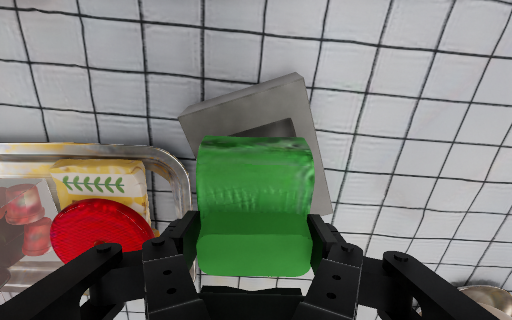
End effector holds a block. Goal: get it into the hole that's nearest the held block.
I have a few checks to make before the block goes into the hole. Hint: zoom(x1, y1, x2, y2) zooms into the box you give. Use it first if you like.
zoom(140, 30, 390, 280)
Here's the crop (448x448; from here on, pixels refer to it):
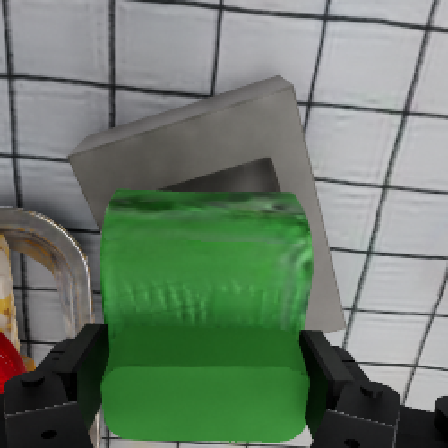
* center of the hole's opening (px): (216, 245)
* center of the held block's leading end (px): (203, 268)
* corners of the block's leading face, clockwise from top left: (114, 187), (295, 191), (280, 338), (123, 335)
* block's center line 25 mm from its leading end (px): (202, 303)
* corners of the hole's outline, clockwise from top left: (120, 200), (271, 155), (304, 285), (170, 321)
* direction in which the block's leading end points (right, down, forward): [0.00, -0.40, 0.92]
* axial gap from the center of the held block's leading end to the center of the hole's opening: 34.9 mm
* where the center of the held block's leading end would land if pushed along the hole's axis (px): (203, 231)
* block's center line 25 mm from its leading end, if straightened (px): (203, 304)
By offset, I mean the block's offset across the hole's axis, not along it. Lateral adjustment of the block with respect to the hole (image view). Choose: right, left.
Right
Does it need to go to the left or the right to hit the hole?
right
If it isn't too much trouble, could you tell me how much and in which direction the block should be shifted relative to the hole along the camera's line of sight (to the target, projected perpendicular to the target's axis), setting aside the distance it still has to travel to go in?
7.2 mm away from the camera
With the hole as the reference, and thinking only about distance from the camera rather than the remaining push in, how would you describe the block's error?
Closer to the camera than the target
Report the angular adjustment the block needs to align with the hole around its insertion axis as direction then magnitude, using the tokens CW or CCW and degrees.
CCW 18
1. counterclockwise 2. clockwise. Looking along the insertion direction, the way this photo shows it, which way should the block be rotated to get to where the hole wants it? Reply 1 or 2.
1
